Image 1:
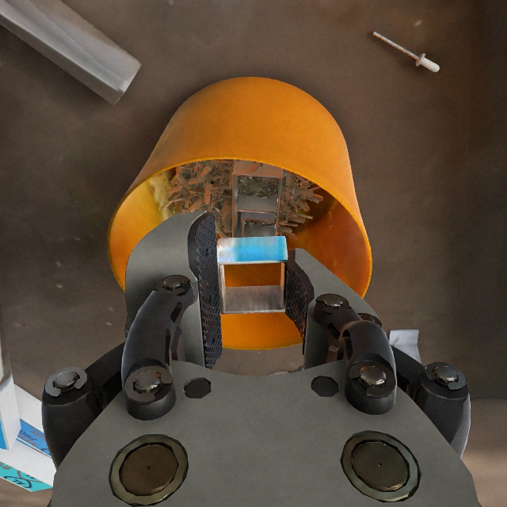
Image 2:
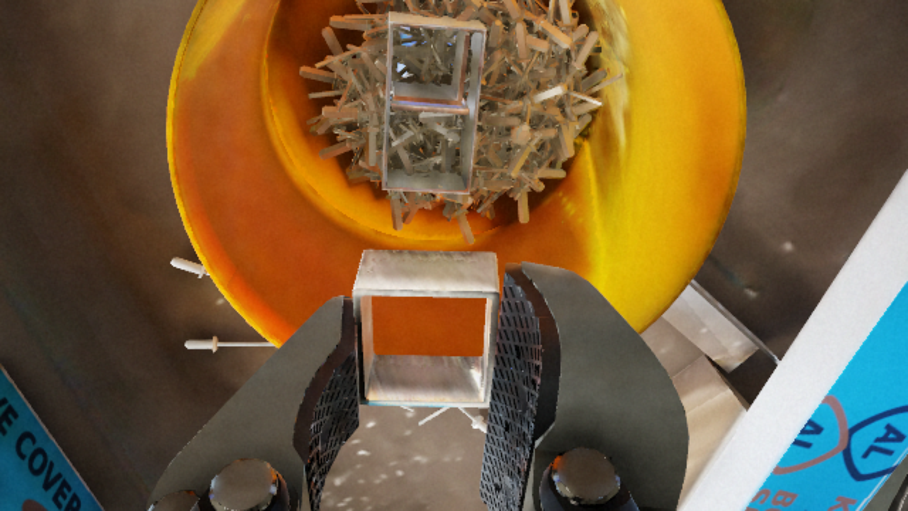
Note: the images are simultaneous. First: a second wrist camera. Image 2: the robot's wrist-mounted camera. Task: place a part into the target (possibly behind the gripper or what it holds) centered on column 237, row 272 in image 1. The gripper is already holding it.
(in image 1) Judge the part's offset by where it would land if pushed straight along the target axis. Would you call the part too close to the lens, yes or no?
Yes
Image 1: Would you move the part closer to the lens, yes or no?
No
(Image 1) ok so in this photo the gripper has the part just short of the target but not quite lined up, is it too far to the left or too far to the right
too far to the right
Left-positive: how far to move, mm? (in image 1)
5.5 mm
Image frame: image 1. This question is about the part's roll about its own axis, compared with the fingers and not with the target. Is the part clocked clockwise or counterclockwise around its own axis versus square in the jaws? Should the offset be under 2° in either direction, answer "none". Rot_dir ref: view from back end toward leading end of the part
none
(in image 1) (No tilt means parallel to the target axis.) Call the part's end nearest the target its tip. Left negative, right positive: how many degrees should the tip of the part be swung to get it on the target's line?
5°
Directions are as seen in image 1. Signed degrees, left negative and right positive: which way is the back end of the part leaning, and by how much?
+5°
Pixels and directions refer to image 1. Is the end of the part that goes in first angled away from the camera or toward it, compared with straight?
away
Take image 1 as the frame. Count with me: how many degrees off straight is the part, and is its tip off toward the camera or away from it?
4 degrees, away from the camera.
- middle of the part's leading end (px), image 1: [252, 264]
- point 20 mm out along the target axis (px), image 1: [232, 306]
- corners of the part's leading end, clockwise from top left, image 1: [217, 237], [285, 236], [283, 288], [222, 289]
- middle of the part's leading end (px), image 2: [428, 308]
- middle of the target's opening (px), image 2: [466, 176]
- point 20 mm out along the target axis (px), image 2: [478, 214]
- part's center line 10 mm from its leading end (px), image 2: [426, 339]
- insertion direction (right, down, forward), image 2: [-0.09, -0.45, 0.89]
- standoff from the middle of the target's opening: 16.6 mm
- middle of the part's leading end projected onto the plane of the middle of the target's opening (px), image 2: [424, 269]
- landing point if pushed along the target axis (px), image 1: [255, 236]
